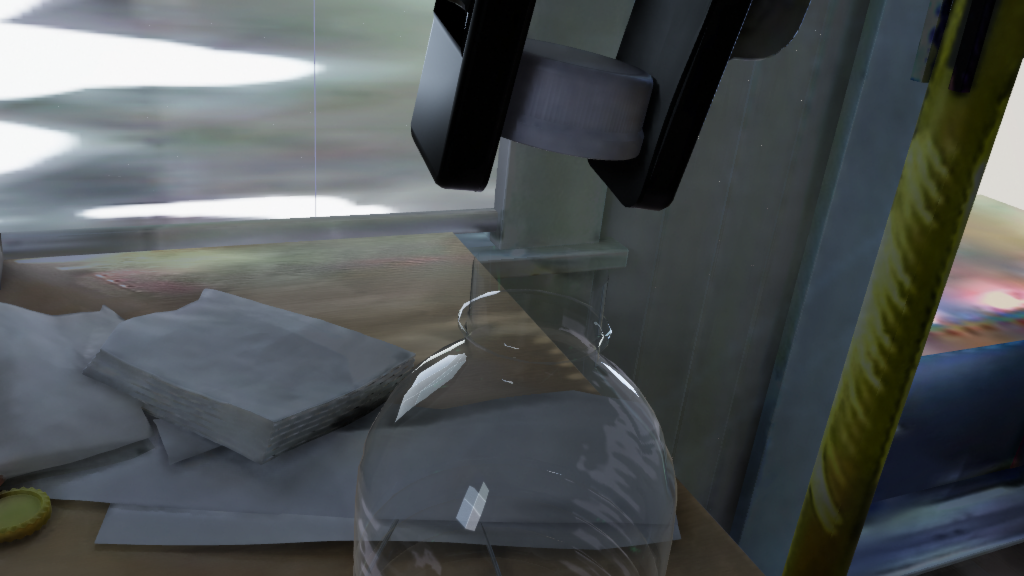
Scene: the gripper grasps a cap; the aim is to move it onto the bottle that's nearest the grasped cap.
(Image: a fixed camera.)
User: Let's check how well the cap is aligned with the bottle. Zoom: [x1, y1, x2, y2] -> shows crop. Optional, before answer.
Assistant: [220, 16, 780, 576]
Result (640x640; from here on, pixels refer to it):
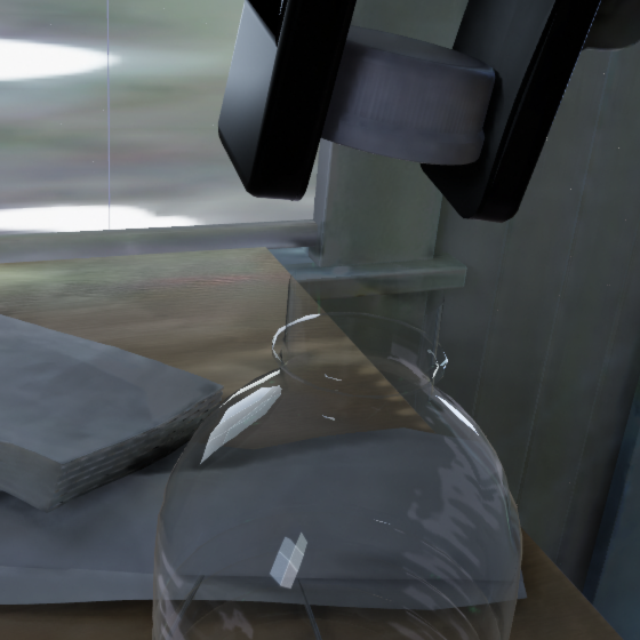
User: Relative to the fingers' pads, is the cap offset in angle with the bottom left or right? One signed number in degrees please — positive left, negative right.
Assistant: 0
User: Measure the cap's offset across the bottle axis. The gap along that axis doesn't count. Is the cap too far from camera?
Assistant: No
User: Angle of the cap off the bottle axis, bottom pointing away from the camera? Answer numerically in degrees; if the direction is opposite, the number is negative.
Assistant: -2
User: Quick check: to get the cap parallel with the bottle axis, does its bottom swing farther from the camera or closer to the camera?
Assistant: farther
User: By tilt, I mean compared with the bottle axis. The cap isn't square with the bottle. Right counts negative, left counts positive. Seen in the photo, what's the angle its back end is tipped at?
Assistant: -7°
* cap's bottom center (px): (379, 132)
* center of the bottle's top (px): (360, 345)
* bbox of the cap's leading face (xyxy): [279, 103, 478, 165]
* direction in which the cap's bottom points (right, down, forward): [-0.21, 0.90, 0.38]
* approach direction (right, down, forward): [-0.09, 0.91, 0.41]
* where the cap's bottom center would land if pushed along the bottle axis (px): (355, 350)
